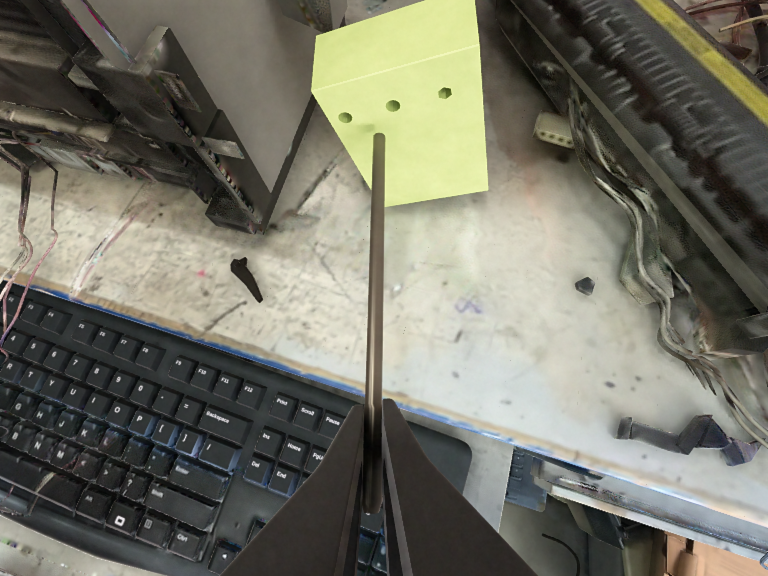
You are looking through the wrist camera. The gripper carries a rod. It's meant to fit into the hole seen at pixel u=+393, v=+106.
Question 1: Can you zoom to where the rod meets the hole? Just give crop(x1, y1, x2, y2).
crop(310, 70, 430, 190)
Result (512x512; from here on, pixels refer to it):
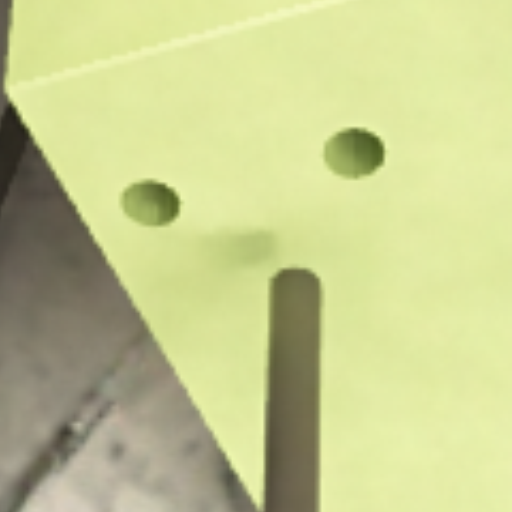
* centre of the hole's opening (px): [354, 153]
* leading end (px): [295, 287]
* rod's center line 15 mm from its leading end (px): [293, 403]
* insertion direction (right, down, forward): [0.01, -0.95, 0.31]
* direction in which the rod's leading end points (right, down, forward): [0.01, -0.92, 0.38]
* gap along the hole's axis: 7.7 mm
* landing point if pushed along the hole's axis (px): [296, 227]
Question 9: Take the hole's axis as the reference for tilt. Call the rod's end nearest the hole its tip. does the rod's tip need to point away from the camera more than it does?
no
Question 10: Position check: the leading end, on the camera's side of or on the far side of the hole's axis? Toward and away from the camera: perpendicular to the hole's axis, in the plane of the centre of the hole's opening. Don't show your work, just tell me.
far side
